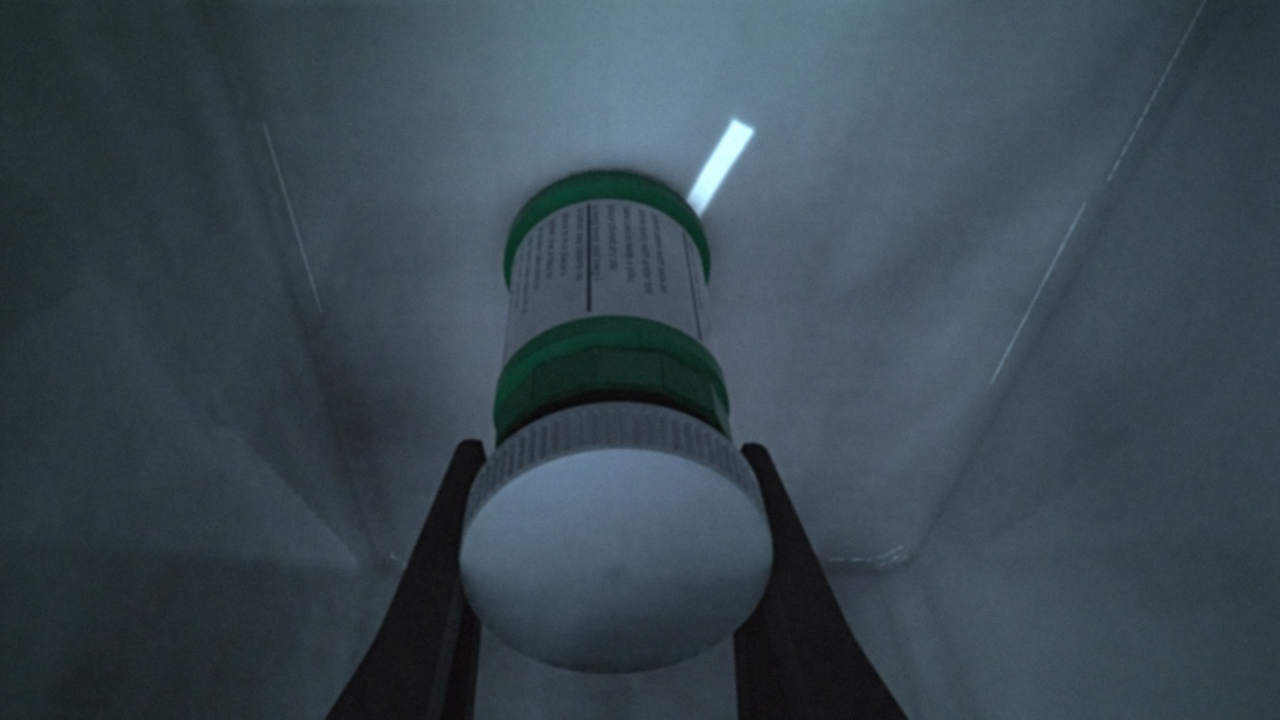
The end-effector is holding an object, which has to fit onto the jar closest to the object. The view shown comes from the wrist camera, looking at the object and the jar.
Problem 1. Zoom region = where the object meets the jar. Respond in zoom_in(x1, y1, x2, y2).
zoom_in(310, 250, 780, 720)
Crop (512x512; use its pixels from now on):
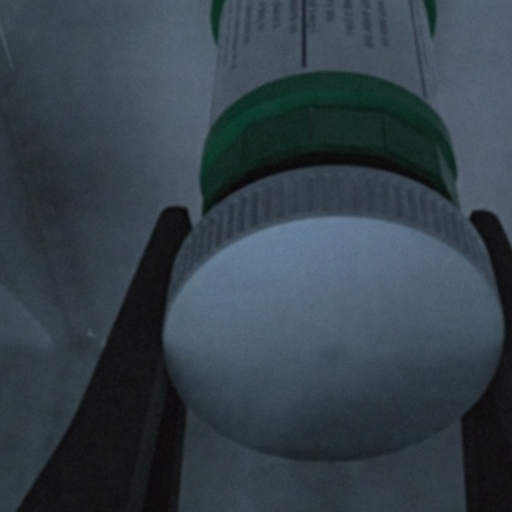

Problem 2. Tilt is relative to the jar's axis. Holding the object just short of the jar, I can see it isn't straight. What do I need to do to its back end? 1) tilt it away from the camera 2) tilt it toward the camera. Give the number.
1

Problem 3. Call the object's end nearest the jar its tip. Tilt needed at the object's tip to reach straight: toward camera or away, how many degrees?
Toward, 13°

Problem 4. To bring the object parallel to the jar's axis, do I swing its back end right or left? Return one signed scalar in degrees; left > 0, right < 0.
0

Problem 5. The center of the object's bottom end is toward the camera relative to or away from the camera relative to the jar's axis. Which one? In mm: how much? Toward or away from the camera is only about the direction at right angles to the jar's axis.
Away, 1.7 mm

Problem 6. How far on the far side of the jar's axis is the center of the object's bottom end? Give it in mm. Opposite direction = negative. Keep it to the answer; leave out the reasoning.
1.7

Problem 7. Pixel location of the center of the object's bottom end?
(333, 299)

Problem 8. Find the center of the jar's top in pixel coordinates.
(330, 233)

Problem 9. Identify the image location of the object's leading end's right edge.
(492, 292)

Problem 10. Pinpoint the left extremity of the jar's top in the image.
(198, 238)

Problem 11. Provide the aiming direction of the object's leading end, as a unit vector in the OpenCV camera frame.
[-0.05, -0.51, 0.86]

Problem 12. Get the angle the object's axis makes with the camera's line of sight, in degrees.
43 degrees

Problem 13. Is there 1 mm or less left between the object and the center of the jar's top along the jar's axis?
No

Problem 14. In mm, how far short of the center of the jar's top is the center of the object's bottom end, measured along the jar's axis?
9.3 mm

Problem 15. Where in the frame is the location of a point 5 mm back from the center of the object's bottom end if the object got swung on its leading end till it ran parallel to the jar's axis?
(334, 333)

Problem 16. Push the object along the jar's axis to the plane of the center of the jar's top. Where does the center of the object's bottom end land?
(331, 241)
